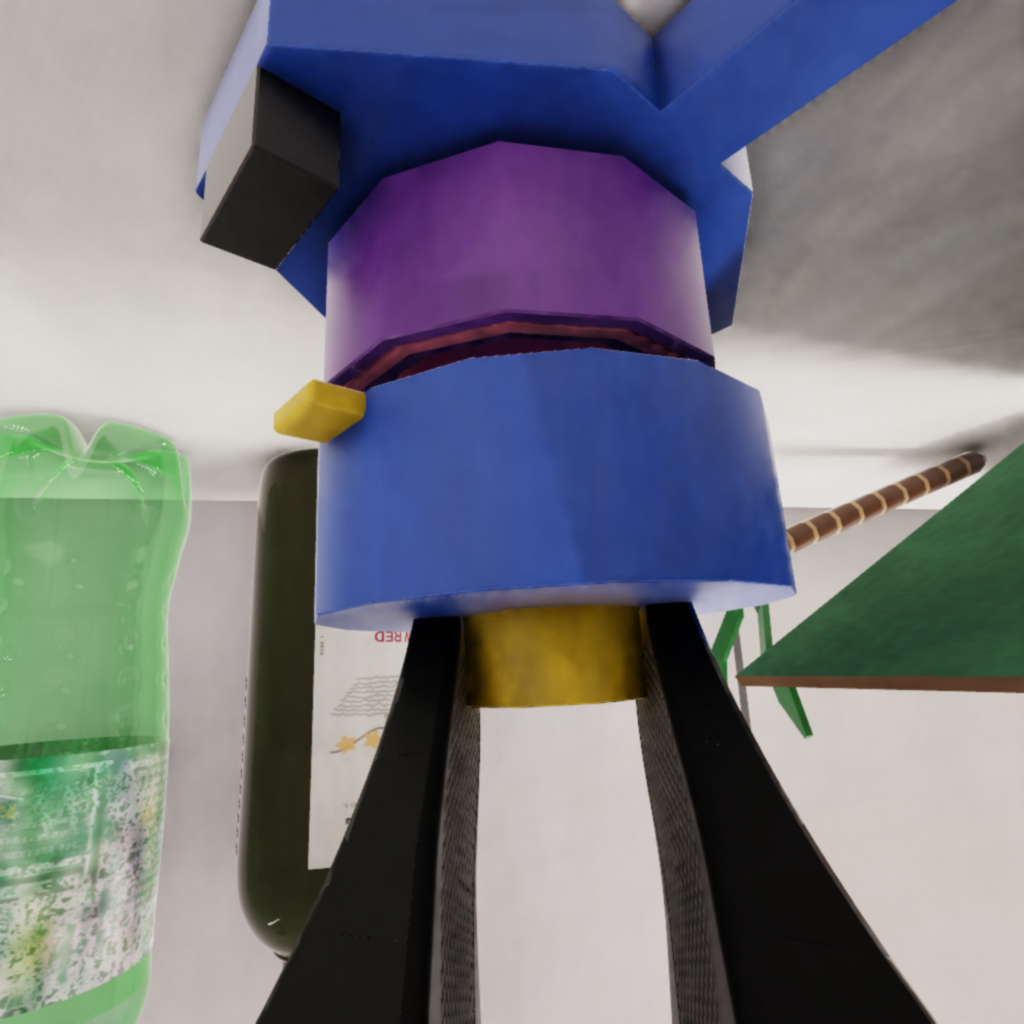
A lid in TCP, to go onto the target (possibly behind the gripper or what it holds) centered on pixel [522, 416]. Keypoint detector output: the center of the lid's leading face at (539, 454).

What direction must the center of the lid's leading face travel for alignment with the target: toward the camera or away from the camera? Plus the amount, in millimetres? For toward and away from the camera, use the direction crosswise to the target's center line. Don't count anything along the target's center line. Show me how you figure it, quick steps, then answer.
Leading end at (539, 454), target at (522, 416)
Gap along the axis ≈ 5.6 mm
Pushed straight on, it lands at (538, 423)
Its miss has a component of 7.1 px away from the camera
Scale that way ≈ 2.3 px/mm
Offset = 7.1 / 2.3 = 3.1 mm
So: Toward, 3.1 mm
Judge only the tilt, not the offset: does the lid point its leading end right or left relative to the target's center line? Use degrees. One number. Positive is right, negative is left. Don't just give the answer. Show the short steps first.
Leading end at (539, 454)
30 mm back along its center line: (552, 637)
If it were straight, that would be at (550, 637)
The difference has a component of 2.2 px right
At about 6.45 px/mm, that's 2.2 / 6.45 = 0.3 mm
Its back end leans asin(0.3 / 30) = 1° that way, so its leading end points left
So: -1
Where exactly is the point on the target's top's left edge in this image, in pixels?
(333, 428)
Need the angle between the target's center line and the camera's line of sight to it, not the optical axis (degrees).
67°
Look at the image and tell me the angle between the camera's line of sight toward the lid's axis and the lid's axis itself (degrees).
71°
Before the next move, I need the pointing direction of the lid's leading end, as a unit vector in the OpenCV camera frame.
[-0.05, -0.97, 0.24]
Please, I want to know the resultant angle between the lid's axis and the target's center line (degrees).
1°
